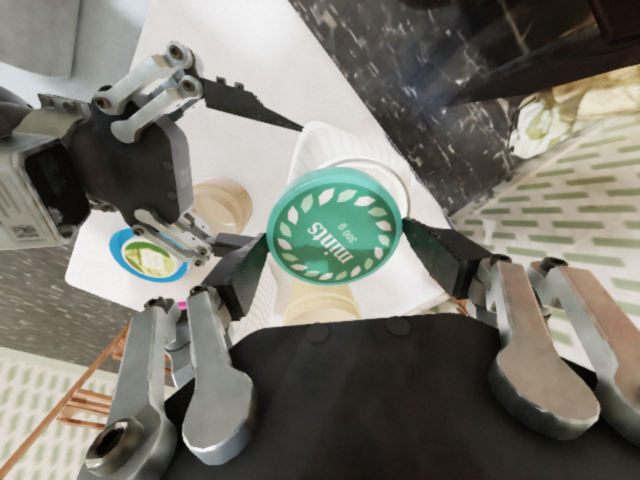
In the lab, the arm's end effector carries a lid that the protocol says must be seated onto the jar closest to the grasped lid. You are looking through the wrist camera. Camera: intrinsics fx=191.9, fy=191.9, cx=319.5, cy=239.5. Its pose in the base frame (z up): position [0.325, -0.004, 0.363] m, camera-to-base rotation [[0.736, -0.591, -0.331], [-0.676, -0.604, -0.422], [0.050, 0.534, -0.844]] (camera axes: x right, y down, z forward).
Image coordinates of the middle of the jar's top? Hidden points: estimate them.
(351, 221)

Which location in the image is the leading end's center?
(332, 231)

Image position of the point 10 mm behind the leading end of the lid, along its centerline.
(334, 239)

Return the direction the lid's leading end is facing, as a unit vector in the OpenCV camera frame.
[-0.05, -0.59, 0.80]

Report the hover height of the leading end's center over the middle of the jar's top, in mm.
8 mm

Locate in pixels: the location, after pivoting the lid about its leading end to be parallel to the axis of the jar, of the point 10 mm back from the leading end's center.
(334, 238)

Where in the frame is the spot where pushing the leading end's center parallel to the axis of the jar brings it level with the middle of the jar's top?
(331, 225)

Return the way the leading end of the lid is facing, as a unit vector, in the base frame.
[0.05, 0.05, -1.00]

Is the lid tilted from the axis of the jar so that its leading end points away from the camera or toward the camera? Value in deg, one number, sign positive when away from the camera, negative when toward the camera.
-4

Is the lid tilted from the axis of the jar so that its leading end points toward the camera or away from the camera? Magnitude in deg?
Toward, 4°

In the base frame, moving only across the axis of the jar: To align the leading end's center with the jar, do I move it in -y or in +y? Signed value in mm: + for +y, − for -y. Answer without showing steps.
-7

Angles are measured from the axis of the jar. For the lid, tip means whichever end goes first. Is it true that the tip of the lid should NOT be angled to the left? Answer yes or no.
no

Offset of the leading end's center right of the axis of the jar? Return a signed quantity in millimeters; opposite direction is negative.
-15

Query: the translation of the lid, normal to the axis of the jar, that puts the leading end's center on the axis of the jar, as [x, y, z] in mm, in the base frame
[13.1, -7.5, 0.0]
